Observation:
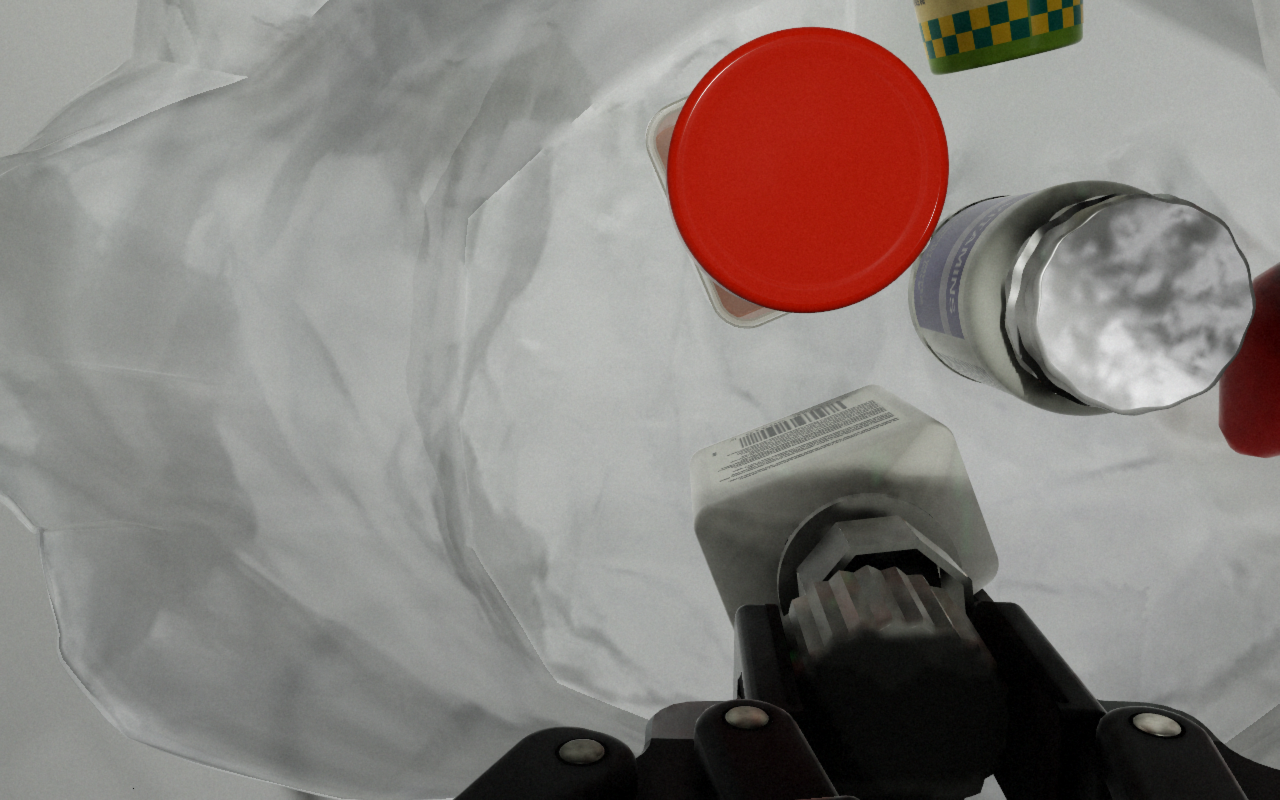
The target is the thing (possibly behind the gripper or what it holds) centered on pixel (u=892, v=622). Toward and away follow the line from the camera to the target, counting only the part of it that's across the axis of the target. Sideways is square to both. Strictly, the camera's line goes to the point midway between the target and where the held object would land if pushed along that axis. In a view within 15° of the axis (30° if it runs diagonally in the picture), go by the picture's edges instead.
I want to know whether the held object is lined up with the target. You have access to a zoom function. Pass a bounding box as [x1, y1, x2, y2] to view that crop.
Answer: [710, 370, 1140, 800]
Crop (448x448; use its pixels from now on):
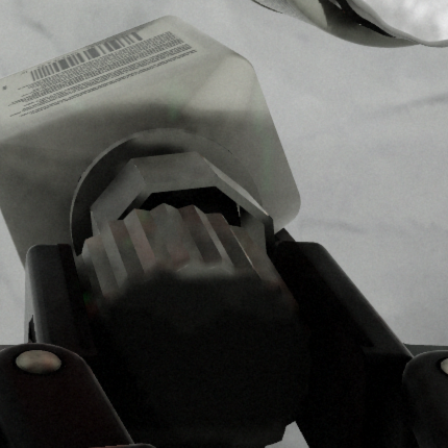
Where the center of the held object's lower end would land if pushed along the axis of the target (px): (165, 301)
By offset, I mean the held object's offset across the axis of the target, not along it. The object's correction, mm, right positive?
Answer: 6.1 mm
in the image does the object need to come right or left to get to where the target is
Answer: right
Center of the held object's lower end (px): (167, 306)
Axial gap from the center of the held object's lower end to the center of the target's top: 2.0 mm
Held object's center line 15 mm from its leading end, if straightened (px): (188, 348)
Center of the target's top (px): (190, 263)
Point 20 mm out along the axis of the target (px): (221, 315)
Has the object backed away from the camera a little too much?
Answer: Yes
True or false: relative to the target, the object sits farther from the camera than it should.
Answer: True
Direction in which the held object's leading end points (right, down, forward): [0.02, -0.21, 0.98]
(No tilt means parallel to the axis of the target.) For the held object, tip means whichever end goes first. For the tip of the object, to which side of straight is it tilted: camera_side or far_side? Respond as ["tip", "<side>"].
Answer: ["tip", "camera_side"]
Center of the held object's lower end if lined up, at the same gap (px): (193, 268)
